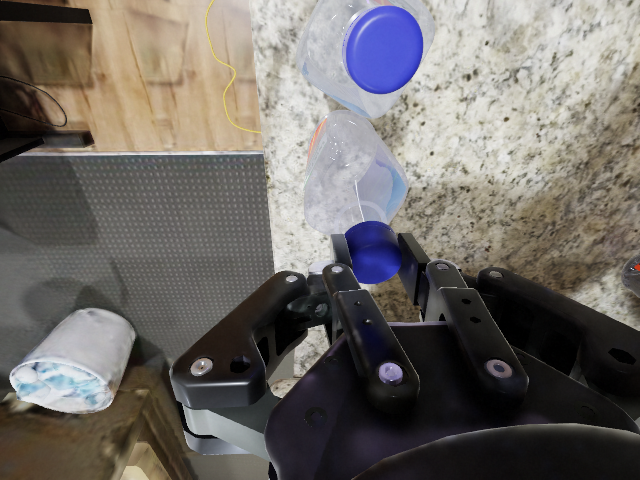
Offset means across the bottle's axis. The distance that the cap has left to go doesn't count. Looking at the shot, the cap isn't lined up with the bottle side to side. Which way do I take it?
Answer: Left
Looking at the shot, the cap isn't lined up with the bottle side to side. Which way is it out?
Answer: Right
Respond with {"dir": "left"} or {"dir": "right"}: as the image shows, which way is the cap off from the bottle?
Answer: {"dir": "right"}
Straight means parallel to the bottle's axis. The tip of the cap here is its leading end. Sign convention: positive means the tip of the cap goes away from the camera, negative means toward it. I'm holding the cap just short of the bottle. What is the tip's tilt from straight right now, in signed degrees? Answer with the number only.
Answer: -5
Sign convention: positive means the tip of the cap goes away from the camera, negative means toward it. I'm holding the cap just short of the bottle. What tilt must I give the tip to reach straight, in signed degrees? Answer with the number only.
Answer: 5
